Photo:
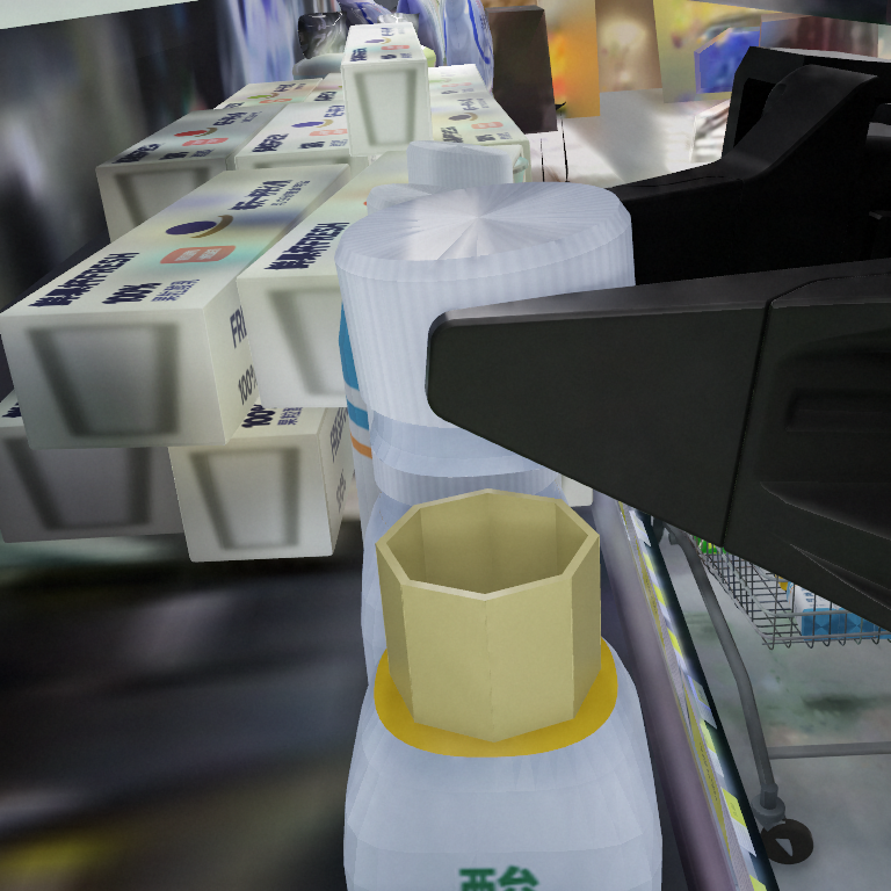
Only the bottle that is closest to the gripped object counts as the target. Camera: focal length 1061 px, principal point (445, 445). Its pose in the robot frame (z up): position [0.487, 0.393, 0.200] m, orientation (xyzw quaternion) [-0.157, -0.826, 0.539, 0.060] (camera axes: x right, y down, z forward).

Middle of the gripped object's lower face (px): (503, 411)
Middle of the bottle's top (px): (486, 539)
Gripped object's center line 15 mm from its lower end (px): (489, 304)
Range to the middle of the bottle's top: 14.9 cm
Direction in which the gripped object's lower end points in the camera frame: [0.14, 0.89, 0.43]
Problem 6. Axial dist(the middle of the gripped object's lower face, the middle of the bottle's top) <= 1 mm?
No
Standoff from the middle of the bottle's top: 18.8 mm
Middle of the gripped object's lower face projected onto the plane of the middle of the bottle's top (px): (509, 533)
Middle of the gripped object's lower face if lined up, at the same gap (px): (478, 416)
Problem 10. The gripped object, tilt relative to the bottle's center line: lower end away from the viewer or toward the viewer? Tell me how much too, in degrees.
Away, 1°
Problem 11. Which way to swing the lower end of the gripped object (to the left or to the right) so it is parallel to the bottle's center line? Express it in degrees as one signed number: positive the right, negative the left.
-4
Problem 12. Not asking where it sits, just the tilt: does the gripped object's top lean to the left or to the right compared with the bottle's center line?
Left
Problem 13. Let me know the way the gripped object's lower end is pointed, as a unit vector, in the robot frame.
[-0.07, 0.00, -1.00]
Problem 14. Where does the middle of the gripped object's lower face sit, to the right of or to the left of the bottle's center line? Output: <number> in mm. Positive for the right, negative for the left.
3.3
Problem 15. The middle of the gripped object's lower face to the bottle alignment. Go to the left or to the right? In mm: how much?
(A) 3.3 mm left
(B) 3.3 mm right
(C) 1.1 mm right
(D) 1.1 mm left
A
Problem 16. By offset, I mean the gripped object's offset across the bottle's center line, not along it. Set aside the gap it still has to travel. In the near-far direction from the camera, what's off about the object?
It's too far from the camera.
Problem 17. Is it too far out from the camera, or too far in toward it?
Too far out from the camera, 1.2 mm.
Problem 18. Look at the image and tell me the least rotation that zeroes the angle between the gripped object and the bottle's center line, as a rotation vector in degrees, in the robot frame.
[0, -4, 0]
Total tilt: 4°
